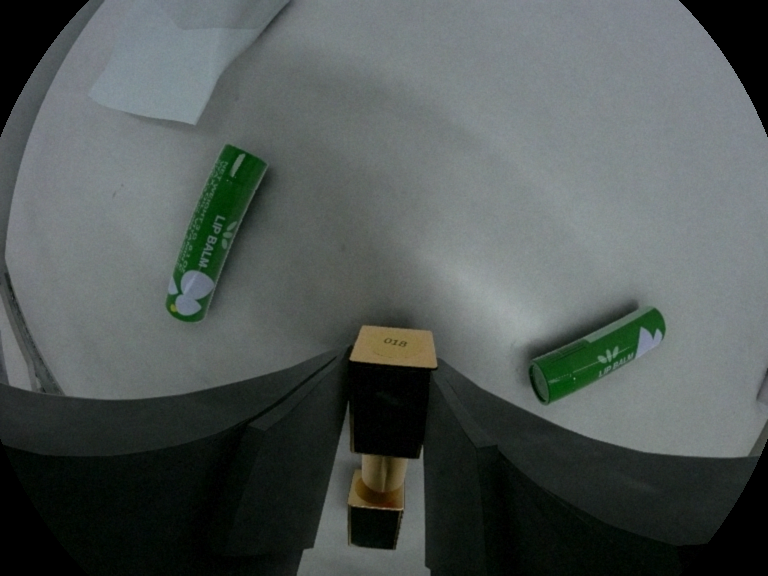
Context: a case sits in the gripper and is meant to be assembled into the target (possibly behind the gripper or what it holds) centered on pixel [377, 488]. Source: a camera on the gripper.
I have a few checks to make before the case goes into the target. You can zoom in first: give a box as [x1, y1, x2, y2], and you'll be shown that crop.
[270, 376, 470, 576]
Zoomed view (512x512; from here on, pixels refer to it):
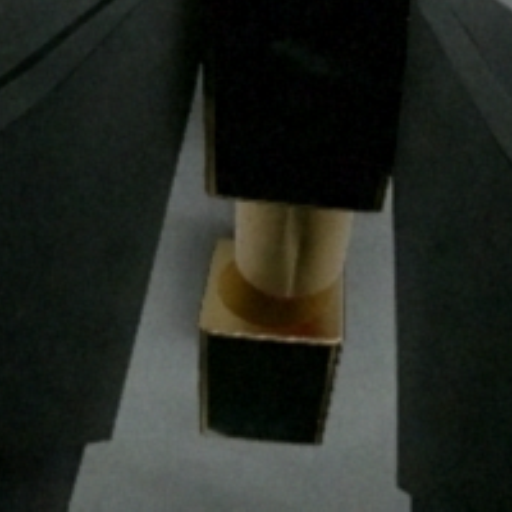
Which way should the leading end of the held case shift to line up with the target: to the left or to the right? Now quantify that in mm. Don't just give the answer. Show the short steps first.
Leading end at [288, 272], target at [275, 286]
Gap along the axis ≈ 4.5 mm
Pushed straight in, it lands at [286, 289]
Its miss has a component of 11.7 px to the right
Scale that way ≈ 6.01 px/mm
Offset = 11.7 / 6.01 = 1.9 mm
Final answer: 1.9 mm left
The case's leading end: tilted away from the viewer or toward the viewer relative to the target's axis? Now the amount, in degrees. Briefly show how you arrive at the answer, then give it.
If it were straight, the case would be seen about 44° from end-on
It's seen about 34° from end-on
Its back end leans 44 - 34 = 10° toward the viewer, so its leading end points away from the viewer
Final answer: 10 degrees away
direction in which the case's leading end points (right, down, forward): [-0.06, 0.96, 0.28]
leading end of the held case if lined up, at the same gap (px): [276, 269]
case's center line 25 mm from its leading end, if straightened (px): [298, 159]
